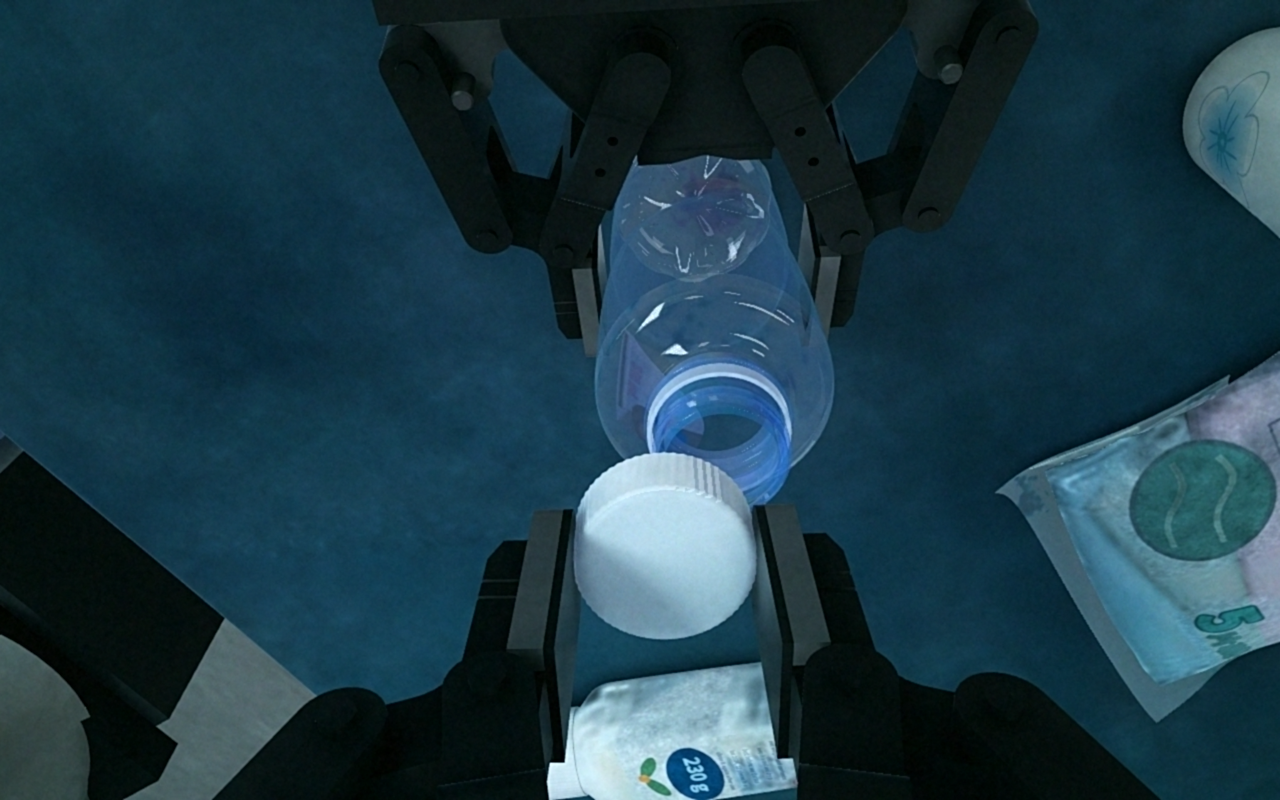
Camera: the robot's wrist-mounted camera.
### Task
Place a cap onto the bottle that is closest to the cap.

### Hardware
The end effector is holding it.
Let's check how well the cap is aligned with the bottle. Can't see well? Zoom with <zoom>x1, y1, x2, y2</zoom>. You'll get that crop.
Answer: <zoom>380, 220, 870, 710</zoom>
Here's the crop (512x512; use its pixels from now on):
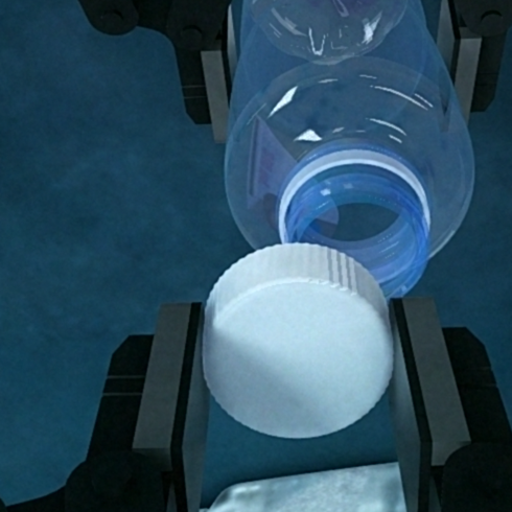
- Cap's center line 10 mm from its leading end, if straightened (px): x=297, y=361
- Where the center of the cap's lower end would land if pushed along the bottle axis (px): x=294, y=231
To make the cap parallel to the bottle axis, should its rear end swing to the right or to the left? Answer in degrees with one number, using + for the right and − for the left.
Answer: -1
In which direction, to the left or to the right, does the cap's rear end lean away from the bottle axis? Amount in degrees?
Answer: Right, 1 deg
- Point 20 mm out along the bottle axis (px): x=364, y=316
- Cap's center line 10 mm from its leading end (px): x=297, y=357
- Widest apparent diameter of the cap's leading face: 186 px
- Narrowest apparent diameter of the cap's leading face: 156 px
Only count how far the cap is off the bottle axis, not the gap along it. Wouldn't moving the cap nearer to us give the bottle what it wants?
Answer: No
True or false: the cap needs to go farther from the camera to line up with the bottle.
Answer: True
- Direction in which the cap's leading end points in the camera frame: [0.00, -0.43, 0.90]
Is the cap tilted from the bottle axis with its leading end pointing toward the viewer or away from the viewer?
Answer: Away
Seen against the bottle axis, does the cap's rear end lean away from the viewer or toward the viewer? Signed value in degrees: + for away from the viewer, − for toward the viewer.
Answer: -4
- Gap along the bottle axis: 29.8 mm
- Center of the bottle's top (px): x=357, y=255
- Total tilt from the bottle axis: 4 deg
